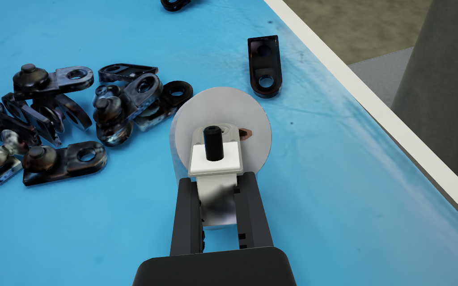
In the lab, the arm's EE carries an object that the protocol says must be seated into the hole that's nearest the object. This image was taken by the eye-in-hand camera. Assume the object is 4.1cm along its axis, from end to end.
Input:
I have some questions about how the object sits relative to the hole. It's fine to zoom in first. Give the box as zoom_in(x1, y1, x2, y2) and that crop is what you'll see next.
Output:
zoom_in(140, 50, 310, 220)
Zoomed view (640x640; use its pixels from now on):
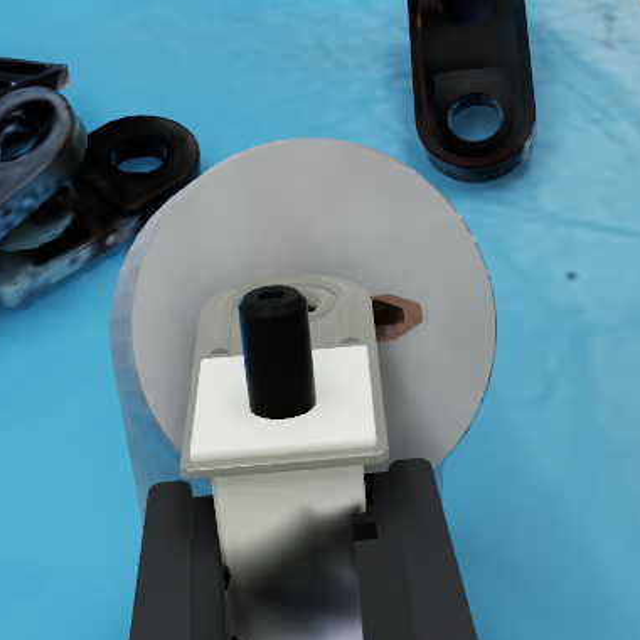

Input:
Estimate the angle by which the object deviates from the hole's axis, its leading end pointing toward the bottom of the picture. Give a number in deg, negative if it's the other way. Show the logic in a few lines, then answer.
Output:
Leading end at x=286, y=279
30 mm back along its center line: x=284, y=407
If it were straight, that would be at x=361, y=258
The difference has a component of 148.8 px toward the bottom of the picture
At about 11.6 px/mm, that's 148.8 / 11.6 = 12.8 mm
Its tail end leans asin(12.8 / 30) = 25° that way, so its leading end points toward the top of the picture
Final answer: -25

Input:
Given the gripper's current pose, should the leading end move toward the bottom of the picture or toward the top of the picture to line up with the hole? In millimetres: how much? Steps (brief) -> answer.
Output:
Leading end at x=286, y=279, hole at x=318, y=327
Gap along the axis ≈ 0.6 mm
Pushed straight in, it lands at x=285, y=279
Its miss has a component of 47.0 px toward the top of the picture
Scale that way ≈ 9.6 px/mm
Offset = 47.0 / 9.6 = 4.9 mm
Final answer: 4.9 mm down

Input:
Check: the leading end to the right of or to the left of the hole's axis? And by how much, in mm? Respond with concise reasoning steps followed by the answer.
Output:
Leading end at x=286, y=279, hole at x=318, y=327
Gap along the axis ≈ 0.6 mm
Pushed straight in, it lands at x=285, y=279
Its miss has a component of 33.6 px to the left
Scale that way ≈ 9.37 px/mm
Offset = 33.6 / 9.37 = 3.6 mm
Final answer: 3.6 mm left

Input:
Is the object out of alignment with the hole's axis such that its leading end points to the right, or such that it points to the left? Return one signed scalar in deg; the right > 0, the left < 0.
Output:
11

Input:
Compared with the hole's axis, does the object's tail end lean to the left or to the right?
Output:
Left
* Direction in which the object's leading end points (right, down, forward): [-0.02, -0.41, 0.91]
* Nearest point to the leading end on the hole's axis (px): x=320, y=326
